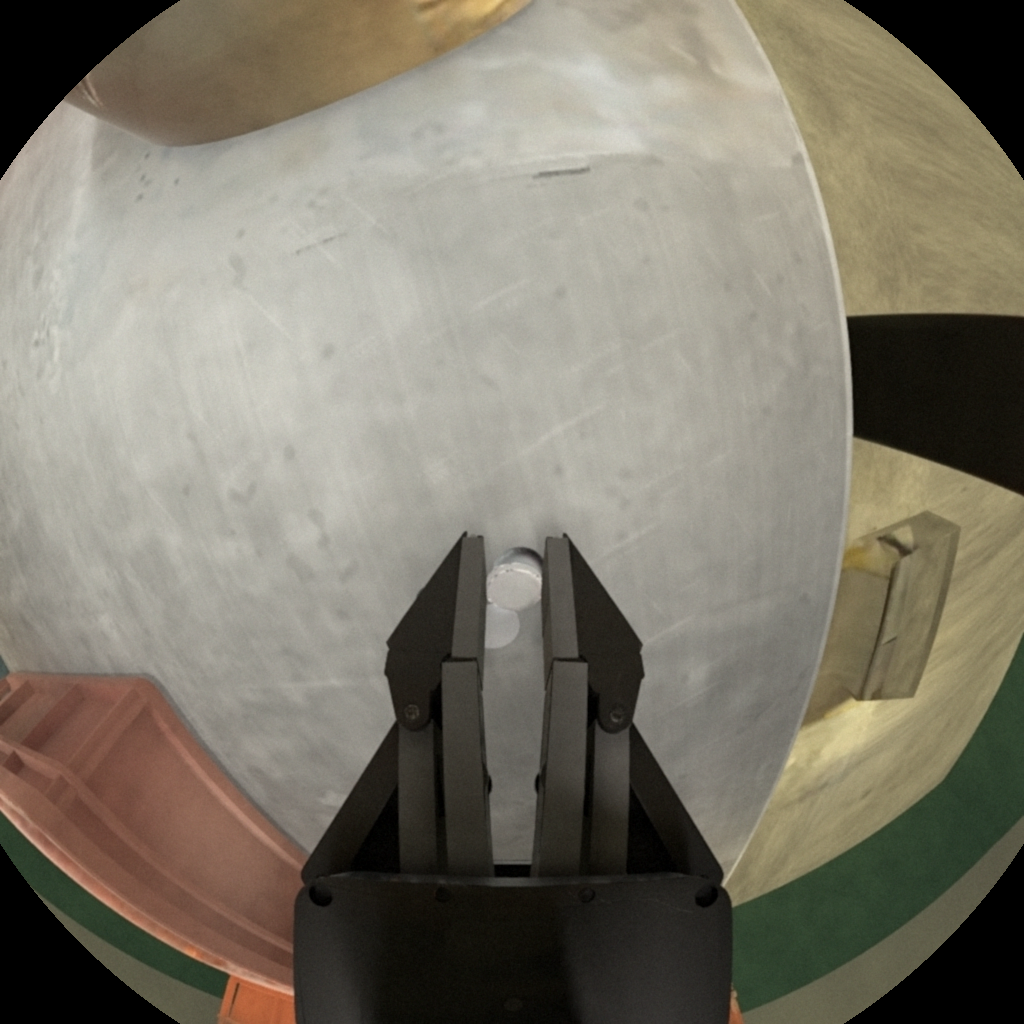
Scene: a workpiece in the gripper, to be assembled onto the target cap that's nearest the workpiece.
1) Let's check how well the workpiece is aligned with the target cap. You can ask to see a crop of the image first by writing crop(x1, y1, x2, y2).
crop(450, 500, 570, 620)
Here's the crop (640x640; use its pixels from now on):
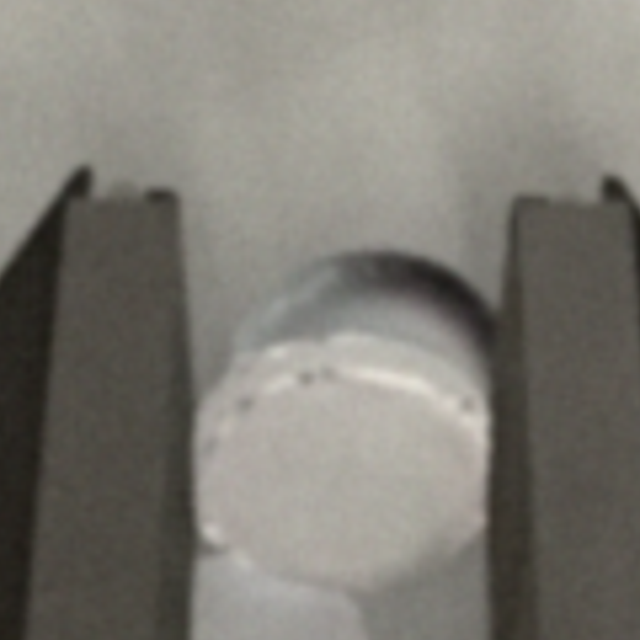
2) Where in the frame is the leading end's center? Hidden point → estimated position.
(342, 457)
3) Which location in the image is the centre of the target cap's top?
(373, 397)
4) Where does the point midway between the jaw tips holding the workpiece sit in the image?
(345, 358)
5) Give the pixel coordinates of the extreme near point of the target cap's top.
(360, 264)
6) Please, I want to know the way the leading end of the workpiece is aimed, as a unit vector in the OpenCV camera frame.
[-0.04, -0.51, 0.86]
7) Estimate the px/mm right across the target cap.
15.1
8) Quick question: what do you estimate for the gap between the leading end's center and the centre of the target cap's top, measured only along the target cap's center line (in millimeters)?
11 mm
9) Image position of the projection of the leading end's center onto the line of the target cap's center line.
(383, 478)
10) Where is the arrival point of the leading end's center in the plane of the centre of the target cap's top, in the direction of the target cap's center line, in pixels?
(335, 377)
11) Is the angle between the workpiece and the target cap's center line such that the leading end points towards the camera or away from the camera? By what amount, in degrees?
towards, 12 deg
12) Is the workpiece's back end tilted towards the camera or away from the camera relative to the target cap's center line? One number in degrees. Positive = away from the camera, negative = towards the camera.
12
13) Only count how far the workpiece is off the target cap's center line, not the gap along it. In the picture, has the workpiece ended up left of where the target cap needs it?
Yes
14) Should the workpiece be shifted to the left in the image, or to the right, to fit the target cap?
It should be shifted to the right.
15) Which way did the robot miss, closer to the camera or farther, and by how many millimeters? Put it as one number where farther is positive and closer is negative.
-2 mm
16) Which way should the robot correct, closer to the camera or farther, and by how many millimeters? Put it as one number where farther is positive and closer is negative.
+2 mm
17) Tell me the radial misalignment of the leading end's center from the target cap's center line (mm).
3 mm
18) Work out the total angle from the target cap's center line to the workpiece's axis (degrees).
12 deg
